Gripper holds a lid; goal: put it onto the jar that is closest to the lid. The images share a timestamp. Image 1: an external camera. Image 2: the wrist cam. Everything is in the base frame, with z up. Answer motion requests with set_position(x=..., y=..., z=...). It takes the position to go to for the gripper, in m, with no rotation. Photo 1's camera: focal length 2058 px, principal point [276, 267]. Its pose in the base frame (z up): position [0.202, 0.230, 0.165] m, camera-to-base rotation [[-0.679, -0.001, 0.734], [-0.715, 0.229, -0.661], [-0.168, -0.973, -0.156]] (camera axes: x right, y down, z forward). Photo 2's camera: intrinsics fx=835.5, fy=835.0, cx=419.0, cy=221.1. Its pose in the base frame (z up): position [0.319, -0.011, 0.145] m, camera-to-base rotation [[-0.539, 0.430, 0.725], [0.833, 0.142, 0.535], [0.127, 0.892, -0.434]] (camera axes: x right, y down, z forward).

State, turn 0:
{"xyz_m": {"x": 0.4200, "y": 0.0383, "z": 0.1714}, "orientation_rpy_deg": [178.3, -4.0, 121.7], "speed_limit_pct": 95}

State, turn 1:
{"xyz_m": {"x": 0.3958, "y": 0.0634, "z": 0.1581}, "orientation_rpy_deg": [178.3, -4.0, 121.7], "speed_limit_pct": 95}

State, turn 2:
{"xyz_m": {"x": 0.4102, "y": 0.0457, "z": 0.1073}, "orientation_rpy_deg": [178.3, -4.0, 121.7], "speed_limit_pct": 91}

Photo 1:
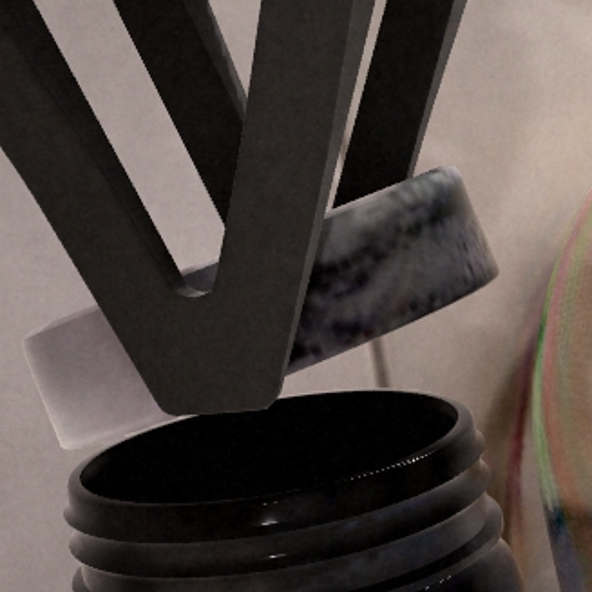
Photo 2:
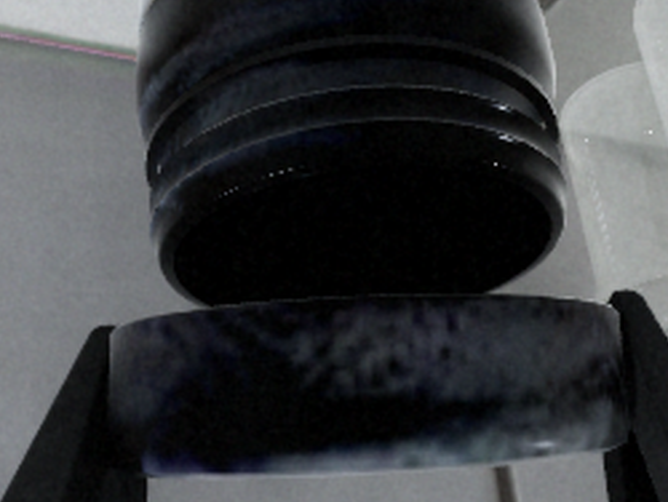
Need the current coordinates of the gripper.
{"x": 0.4102, "y": 0.0457, "z": 0.1073}
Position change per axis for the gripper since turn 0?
{"x": -0.0098, "y": 0.0074, "z": -0.0641}
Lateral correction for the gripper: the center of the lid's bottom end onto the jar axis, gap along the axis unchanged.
set_position(x=0.4130, y=0.0483, z=0.1073)
